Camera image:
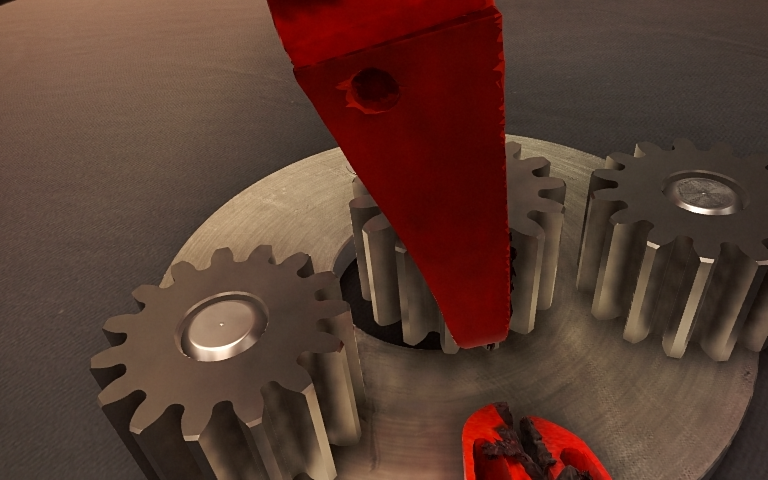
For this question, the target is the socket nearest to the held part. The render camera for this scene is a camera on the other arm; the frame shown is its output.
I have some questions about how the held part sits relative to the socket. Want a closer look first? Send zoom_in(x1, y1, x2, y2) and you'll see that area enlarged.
zoom_in(180, 30, 630, 480)
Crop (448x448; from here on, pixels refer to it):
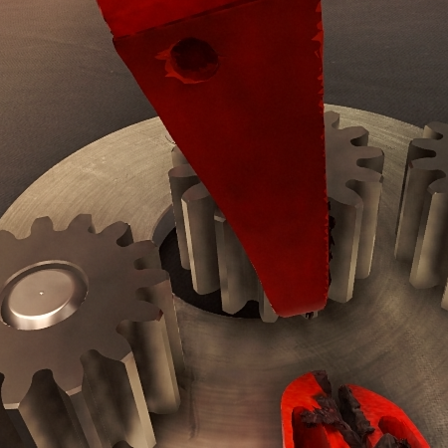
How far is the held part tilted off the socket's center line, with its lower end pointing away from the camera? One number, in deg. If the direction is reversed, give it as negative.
+1
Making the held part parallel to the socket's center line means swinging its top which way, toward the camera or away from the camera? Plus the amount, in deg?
Away, 1 deg
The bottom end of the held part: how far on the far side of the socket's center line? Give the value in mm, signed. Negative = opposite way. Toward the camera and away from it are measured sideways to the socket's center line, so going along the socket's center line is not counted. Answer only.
-9.2
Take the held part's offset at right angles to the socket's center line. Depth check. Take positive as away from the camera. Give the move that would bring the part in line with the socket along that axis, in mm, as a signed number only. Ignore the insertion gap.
+9.2
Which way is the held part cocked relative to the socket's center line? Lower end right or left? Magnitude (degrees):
0 deg
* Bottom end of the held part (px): (274,249)
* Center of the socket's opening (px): (253,236)
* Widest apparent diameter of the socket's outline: 210 px
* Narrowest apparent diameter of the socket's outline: 141 px
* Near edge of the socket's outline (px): (254,317)
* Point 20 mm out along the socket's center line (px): (250,169)
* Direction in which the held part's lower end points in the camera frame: [0.08, 0.76, 0.64]
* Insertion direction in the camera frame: [0.09, 0.78, 0.62]
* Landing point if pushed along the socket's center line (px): (274,262)
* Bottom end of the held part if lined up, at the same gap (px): (252,223)
